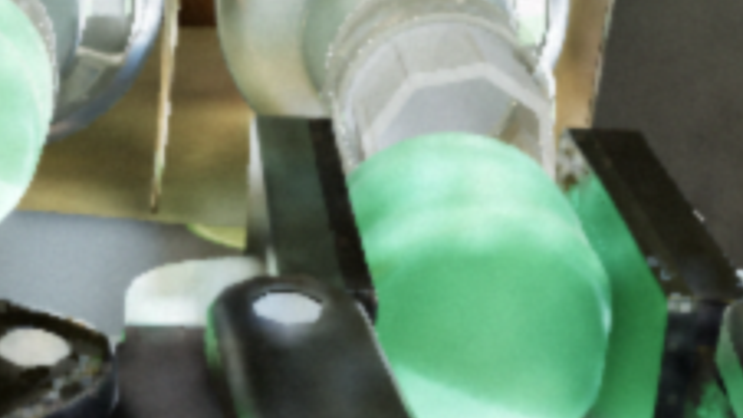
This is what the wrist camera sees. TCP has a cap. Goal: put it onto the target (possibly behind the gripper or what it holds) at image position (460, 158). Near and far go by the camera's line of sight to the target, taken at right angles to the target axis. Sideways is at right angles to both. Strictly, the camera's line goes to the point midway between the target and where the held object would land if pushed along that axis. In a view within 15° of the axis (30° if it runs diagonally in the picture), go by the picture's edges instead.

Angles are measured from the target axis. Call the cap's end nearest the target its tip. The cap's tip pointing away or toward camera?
toward
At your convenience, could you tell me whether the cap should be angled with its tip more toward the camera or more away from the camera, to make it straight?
Away
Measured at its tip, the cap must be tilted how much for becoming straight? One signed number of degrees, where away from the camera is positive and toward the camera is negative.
+6°
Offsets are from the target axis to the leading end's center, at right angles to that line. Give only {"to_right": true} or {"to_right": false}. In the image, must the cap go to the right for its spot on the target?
{"to_right": true}
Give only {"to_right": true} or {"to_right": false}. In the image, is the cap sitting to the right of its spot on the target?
{"to_right": false}
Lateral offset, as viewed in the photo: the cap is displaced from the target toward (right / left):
Left
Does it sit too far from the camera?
Yes.
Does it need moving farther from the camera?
No.
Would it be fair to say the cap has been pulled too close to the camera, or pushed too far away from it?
pushed
